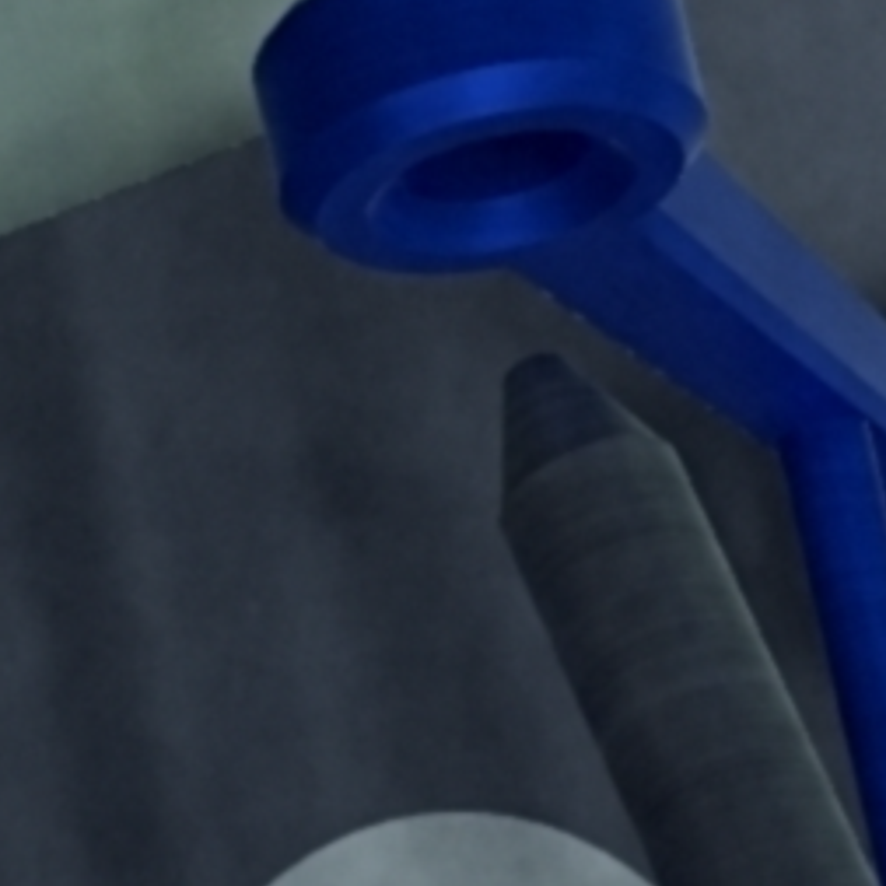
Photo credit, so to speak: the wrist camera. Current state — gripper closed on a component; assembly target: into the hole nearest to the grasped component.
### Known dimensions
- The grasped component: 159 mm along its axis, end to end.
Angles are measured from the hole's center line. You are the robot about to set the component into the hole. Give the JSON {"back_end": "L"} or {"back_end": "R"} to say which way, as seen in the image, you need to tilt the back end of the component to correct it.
{"back_end": "L"}
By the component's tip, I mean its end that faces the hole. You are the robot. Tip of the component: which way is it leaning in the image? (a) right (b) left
b
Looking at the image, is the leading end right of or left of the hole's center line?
left
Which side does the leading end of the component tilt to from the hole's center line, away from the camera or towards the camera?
away
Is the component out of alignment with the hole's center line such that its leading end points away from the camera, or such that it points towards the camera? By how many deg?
away, 10 degrees
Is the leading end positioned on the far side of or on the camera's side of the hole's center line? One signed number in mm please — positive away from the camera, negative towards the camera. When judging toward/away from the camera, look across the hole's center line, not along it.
-1.6
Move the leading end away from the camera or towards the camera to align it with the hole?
away
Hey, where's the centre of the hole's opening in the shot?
[502, 194]
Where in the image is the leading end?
[531, 369]
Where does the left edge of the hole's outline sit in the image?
[375, 221]
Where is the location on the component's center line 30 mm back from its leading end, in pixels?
[717, 777]
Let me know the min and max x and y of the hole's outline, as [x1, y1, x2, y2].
[374, 135, 626, 249]
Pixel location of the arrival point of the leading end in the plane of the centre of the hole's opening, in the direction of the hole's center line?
[490, 187]
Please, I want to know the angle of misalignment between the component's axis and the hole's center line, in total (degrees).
14 degrees
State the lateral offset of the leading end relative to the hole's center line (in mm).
1.7 mm
